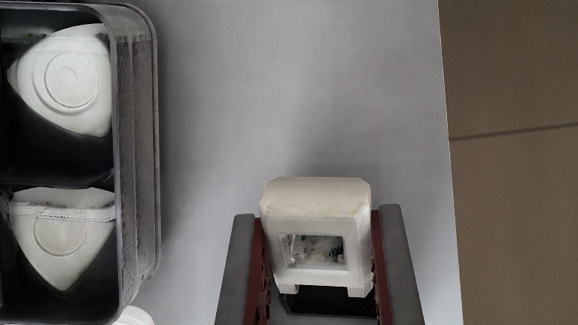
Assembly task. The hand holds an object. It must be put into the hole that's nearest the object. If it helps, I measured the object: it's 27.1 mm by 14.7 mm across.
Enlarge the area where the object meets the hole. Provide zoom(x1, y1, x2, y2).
zoom(230, 125, 430, 325)
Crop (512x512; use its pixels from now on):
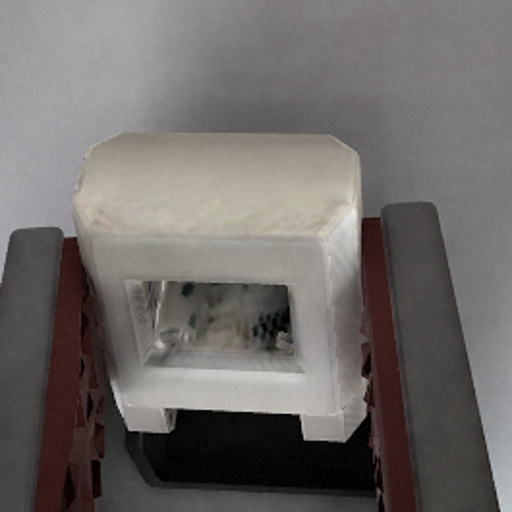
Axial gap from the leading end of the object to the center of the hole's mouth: 4 mm

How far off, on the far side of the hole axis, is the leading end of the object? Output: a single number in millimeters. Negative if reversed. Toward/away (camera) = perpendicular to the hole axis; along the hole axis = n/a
-1

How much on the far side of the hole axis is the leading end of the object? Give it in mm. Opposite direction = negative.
-1

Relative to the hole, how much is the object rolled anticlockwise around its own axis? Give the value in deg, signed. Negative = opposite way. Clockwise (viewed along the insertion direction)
-6

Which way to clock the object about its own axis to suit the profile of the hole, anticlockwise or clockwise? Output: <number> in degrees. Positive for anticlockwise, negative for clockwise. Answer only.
6

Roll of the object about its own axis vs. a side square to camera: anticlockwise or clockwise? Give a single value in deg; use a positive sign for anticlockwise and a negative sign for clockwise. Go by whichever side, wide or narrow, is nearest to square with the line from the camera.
-13
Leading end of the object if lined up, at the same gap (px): (270, 400)
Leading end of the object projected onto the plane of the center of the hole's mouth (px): (242, 425)

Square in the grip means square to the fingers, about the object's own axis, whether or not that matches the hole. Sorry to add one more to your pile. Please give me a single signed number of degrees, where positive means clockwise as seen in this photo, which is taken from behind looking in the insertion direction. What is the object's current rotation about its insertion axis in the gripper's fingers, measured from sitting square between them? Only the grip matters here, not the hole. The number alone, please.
7
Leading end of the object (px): (243, 402)
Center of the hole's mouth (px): (268, 423)

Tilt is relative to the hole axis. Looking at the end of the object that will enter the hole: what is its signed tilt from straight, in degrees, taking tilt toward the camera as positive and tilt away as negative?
2°
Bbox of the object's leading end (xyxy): [116, 358, 368, 450]

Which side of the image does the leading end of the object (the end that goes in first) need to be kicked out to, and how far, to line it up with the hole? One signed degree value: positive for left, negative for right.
8°
